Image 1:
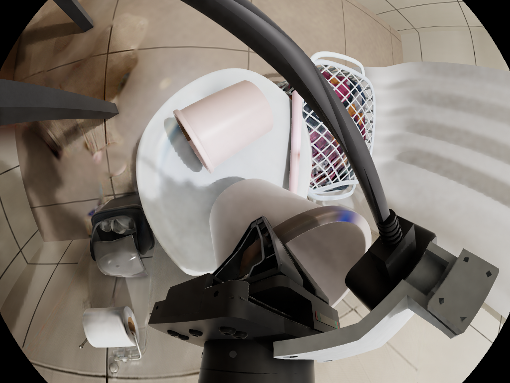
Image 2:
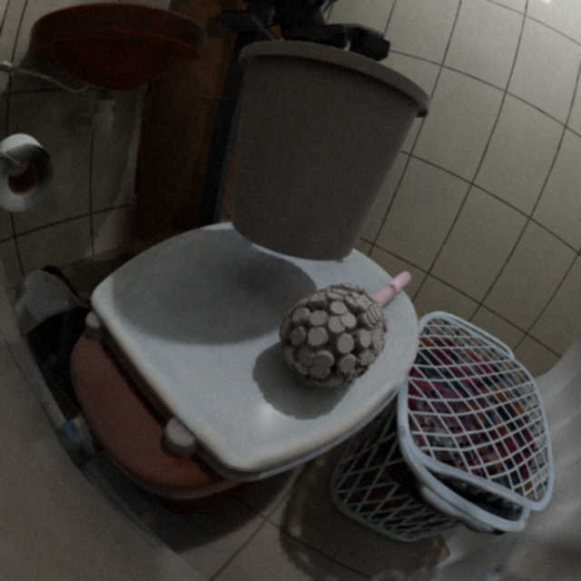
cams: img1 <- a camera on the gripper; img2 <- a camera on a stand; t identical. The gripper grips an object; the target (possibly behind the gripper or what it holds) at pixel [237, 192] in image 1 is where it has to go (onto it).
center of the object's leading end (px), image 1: (249, 217)
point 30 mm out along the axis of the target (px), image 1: (242, 198)
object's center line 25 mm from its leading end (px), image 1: (255, 224)
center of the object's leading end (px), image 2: (292, 229)
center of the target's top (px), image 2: (287, 274)
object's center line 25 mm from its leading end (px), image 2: (298, 208)
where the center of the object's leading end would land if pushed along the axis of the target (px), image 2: (278, 280)
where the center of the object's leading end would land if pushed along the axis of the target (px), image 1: (237, 202)

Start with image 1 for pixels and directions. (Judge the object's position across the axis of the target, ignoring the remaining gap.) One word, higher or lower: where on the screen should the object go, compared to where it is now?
higher

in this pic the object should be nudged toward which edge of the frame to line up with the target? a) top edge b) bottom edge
a

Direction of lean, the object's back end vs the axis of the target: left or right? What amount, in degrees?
1° left
